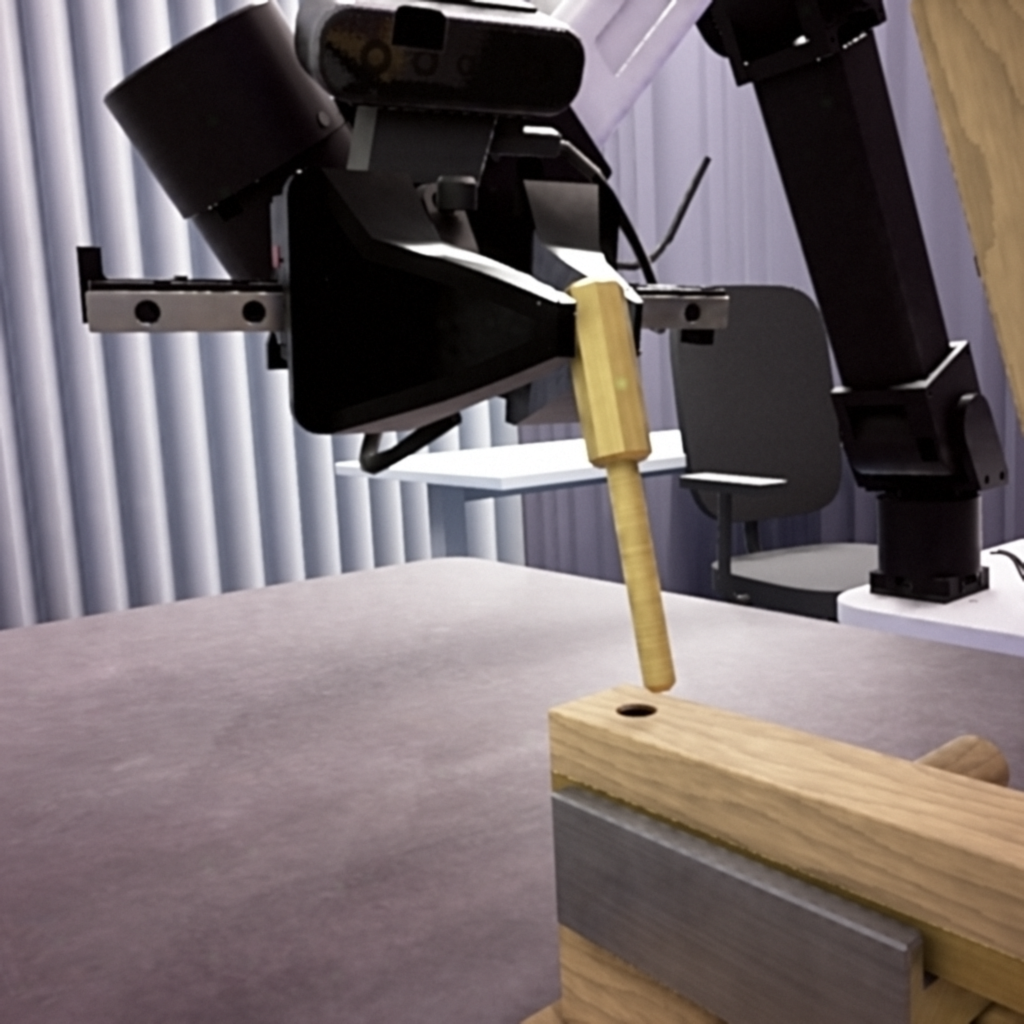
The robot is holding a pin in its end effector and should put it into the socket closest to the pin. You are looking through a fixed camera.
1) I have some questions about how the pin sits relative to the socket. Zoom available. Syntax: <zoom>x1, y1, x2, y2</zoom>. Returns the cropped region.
<zoom>610, 540, 850, 780</zoom>
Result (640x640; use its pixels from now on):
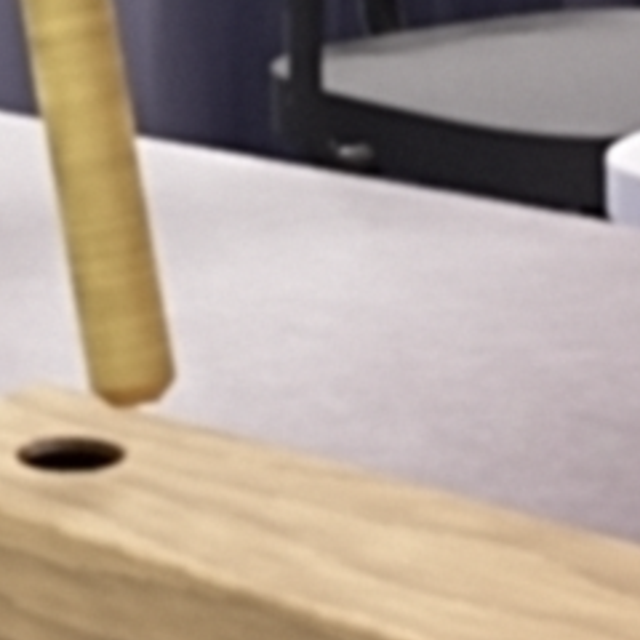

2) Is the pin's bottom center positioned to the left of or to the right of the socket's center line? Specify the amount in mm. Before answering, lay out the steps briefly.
Bottom at [136, 404], socket at [70, 453]
Gap along the axis ≈ 5.9 mm
Pushed straight in, it lands at [139, 489]
Its miss has a component of 67.9 px to the right
Scale that way ≈ 14.68 px/mm
Offset = 67.9 / 14.68 = 4.6 mm
=> right, 4.6 mm

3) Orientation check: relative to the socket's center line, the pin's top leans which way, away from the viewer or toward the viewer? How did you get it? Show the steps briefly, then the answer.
If it were straight, the pin would be seen about 72° from end-on
It's seen about 85° from end-on
Its top leans 85 - 72 = 13° away from the viewer, so its bottom points toward the viewer
=> away

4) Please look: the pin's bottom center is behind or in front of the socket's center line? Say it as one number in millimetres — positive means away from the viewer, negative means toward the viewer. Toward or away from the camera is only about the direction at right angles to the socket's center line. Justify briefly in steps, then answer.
Bottom at [136, 404], socket at [70, 453]
Gap along the axis ≈ 5.9 mm
Pushed straight in, it lands at [139, 489]
Its miss has a component of 35.9 px toward the viewer
Scale that way ≈ 4.96 px/mm
Offset = 35.9 / 4.96 = 7.2 mm
=> -7.2

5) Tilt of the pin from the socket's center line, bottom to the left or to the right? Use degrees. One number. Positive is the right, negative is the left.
8

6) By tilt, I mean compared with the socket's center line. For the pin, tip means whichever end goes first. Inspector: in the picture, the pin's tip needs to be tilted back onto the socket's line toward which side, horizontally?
Left

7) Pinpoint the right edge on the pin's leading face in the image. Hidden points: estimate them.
[181, 398]

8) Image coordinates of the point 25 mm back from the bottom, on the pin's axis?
[72, 37]

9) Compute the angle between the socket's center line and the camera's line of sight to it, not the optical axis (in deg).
71 degrees

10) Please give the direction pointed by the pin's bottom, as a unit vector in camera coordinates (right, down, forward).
[0.16, 0.98, -0.13]

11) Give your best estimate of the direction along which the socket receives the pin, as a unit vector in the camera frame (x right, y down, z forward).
[0.05, 0.99, 0.13]

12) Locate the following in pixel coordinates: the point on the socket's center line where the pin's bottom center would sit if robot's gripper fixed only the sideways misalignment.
[67, 372]

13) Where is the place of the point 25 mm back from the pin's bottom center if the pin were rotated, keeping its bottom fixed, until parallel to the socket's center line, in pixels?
[124, 37]
